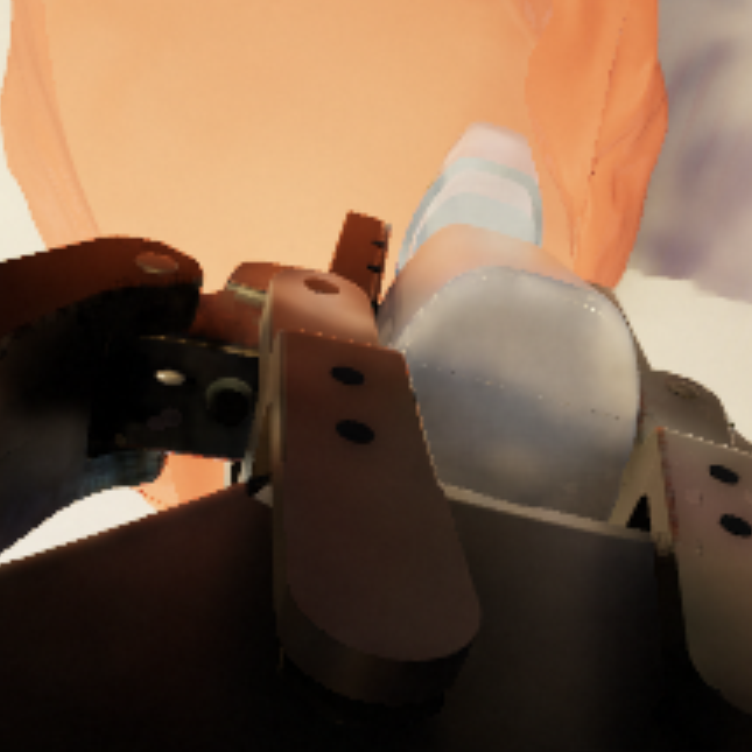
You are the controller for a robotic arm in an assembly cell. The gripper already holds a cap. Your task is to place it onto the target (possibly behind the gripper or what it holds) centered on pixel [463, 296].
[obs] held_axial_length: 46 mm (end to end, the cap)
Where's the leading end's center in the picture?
(457, 375)

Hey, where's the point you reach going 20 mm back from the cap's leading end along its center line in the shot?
(468, 414)

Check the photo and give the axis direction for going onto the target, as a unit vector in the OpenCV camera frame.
[0.02, -0.20, 0.98]

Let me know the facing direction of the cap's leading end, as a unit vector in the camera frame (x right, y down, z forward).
[-0.10, -0.08, 0.99]

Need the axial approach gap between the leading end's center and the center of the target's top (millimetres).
40.2

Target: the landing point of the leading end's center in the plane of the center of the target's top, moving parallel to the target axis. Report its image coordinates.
(467, 298)

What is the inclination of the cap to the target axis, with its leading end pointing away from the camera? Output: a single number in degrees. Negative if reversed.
8

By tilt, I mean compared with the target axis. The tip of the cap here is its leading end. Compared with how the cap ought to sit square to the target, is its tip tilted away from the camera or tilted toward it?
Away from the camera

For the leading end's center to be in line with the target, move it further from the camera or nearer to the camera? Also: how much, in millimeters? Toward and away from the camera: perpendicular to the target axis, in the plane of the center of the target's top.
0.1 mm nearer

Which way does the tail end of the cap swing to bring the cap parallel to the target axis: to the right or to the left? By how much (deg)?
6° left

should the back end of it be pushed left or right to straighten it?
left

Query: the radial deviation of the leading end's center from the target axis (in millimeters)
0.7
